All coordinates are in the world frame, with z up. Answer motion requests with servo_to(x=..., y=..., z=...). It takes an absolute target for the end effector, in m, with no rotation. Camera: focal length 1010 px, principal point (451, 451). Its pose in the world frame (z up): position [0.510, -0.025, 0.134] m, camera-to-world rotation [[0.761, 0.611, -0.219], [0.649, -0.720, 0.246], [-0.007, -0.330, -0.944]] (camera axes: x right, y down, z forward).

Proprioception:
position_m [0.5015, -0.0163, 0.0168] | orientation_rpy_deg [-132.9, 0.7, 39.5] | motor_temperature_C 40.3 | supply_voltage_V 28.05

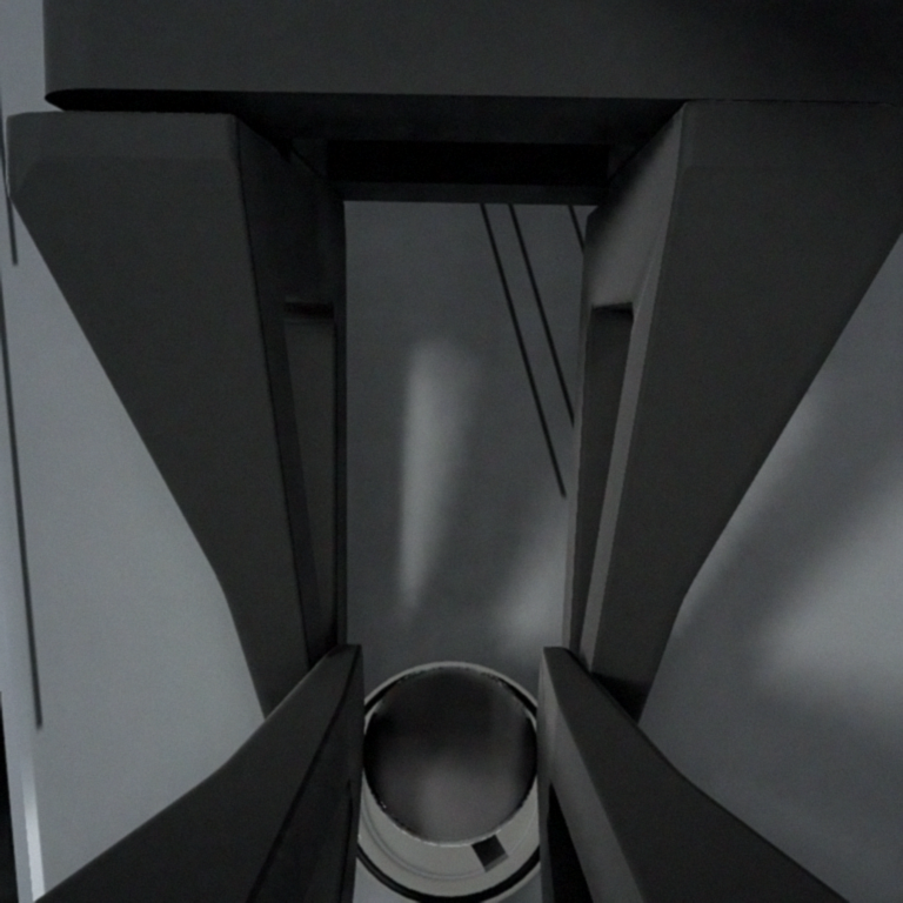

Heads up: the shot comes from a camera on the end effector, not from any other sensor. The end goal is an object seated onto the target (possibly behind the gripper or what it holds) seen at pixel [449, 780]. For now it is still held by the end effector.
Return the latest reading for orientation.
[-132.9, 0.7, 39.5]
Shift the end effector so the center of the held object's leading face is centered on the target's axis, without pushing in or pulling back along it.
servo_to(x=0.5032, y=-0.0185, z=0.0168)
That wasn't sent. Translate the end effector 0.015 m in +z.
servo_to(x=0.5015, y=-0.0163, z=0.0318)
